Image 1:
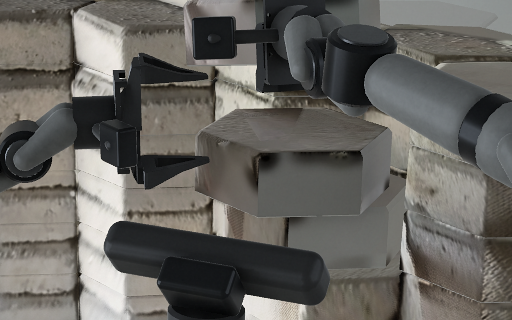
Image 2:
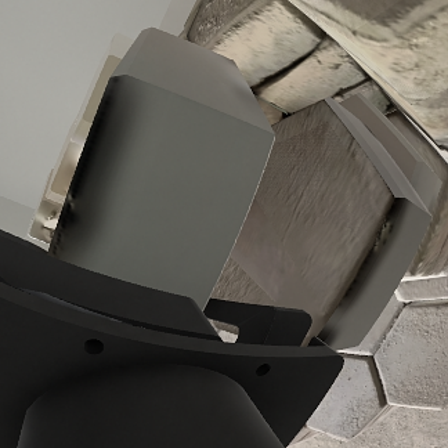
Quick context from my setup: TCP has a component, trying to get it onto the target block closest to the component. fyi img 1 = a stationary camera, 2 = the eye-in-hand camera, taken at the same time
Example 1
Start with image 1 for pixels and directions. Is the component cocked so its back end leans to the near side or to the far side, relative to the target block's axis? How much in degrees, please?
far side, 11 deg

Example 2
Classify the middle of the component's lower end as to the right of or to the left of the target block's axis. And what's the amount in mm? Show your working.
Leading end at [285, 60], target block at [295, 128]
Gap along the axis ≈ 77.3 mm
Pushed straight on, it lands at [283, 127]
Its miss has a component of 12.1 px left
Scale that way ≈ 0.88 px/mm
Offset = 12.1 / 0.88 = 13.8 mm
=> left, 13.8 mm

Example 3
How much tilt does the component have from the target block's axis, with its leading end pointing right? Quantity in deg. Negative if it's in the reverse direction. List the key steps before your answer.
Leading end at [285, 60]
10 mm back along its center line: [285, 51]
If it were straight, that would be at [286, 52]
The difference has a component of 0.8 px left
At about 0.89 px/mm, that's 0.8 / 0.89 = 0.9 mm
Its back end leans asin(0.9 / 10) = 5° that way, so its leading end points right
=> 5

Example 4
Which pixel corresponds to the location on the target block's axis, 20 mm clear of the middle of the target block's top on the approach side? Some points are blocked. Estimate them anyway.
[295, 111]

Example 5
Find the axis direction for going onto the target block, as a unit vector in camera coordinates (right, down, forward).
[-0.03, 0.96, 0.28]

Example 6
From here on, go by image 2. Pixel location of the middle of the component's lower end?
[183, 207]

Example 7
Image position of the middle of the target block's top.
[271, 221]

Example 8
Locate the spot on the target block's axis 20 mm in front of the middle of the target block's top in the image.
[254, 215]

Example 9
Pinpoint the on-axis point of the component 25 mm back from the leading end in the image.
[151, 196]

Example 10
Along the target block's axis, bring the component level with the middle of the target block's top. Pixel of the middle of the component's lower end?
[260, 230]
